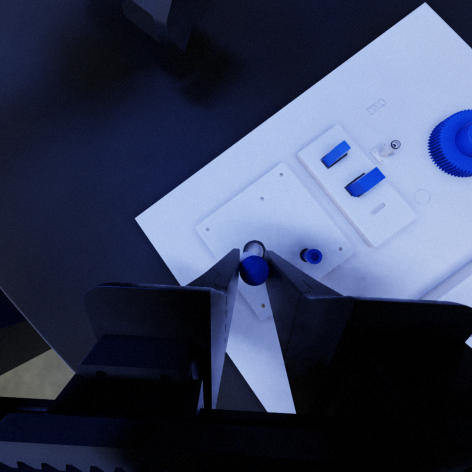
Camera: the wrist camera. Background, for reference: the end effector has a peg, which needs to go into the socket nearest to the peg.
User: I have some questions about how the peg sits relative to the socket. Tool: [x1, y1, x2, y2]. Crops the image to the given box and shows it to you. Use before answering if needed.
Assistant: [220, 220, 320, 320]
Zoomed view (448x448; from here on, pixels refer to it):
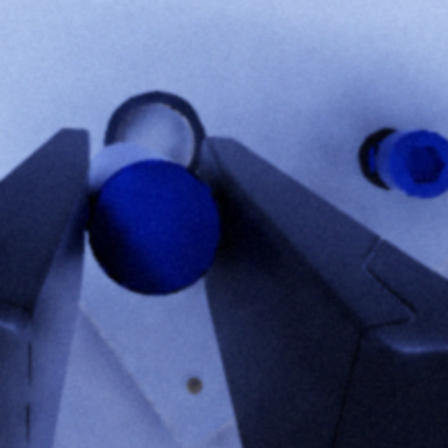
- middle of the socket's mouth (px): (154, 143)
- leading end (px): (126, 186)
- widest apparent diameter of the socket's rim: 81 px
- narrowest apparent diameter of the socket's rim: 78 px
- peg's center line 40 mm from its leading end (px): (146, 215)
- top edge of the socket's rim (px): (154, 103)
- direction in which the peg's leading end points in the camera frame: [0.00, 0.05, 1.00]
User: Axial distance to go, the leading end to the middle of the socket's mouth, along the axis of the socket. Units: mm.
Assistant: Hard to tell when looking along the axis: probably 22 to 40 mm. A side view would help.
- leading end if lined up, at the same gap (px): (162, 146)
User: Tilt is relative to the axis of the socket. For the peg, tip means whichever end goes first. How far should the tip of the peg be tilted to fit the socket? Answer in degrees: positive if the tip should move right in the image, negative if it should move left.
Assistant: +3°
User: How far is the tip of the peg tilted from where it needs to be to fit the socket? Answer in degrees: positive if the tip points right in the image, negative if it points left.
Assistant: -3°
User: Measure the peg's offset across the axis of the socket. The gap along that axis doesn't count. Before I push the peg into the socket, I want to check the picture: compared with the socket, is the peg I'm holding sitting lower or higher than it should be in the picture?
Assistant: lower
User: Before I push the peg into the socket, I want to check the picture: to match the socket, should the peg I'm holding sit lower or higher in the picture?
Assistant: higher
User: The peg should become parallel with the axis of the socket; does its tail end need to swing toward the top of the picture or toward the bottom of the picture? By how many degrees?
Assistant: up, 1°
